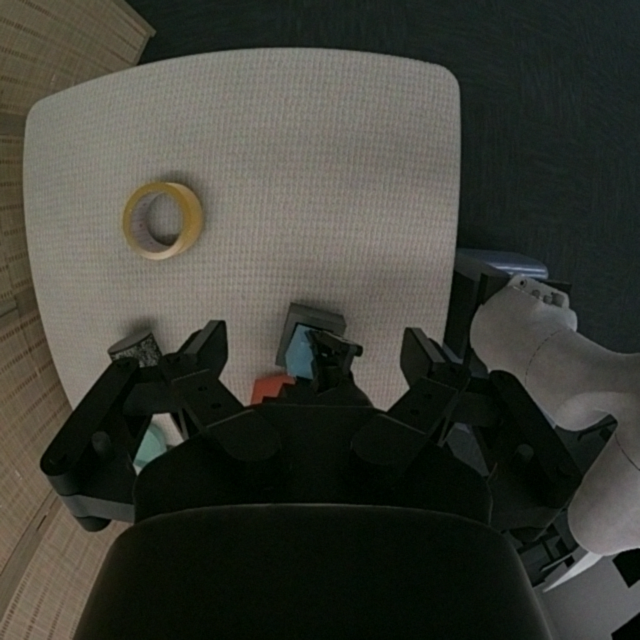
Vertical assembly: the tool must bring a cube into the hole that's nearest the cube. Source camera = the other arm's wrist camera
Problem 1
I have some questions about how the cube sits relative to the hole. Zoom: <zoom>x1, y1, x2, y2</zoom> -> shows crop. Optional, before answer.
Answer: <zoom>260, 280, 360, 380</zoom>
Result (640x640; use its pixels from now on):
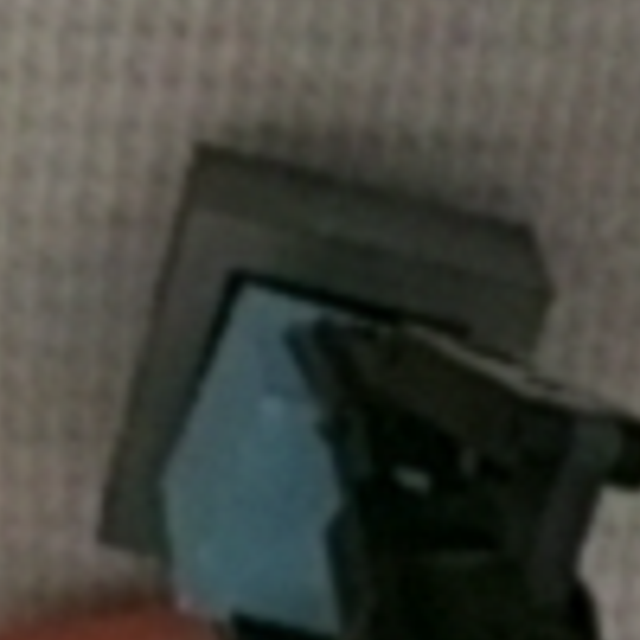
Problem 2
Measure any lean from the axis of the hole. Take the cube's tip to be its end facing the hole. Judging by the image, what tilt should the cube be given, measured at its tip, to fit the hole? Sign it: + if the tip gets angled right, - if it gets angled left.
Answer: 5°
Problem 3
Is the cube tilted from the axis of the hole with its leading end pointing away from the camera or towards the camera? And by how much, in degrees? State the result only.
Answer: Towards, 3°
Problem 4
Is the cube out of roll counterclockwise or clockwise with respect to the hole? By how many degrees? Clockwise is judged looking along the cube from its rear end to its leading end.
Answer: Clockwise, 6°
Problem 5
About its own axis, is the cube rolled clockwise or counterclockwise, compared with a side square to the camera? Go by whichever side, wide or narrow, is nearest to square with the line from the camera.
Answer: Clockwise
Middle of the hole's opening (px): [317, 407]
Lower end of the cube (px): [311, 416]
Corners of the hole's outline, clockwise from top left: [228, 266], [472, 327], [401, 538], [167, 483]
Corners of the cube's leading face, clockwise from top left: [243, 282], [462, 351], [374, 540], [162, 480]
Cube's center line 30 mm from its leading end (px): [327, 487]
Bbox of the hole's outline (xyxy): [167, 266, 472, 538]
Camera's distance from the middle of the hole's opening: 43.9 cm
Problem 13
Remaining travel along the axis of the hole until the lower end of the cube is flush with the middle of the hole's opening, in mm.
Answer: Can't tell exactly from this far: probably 0 to 17 mm. A closer look would settle it.
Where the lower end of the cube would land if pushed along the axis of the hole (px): [311, 406]
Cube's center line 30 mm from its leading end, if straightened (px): [314, 481]
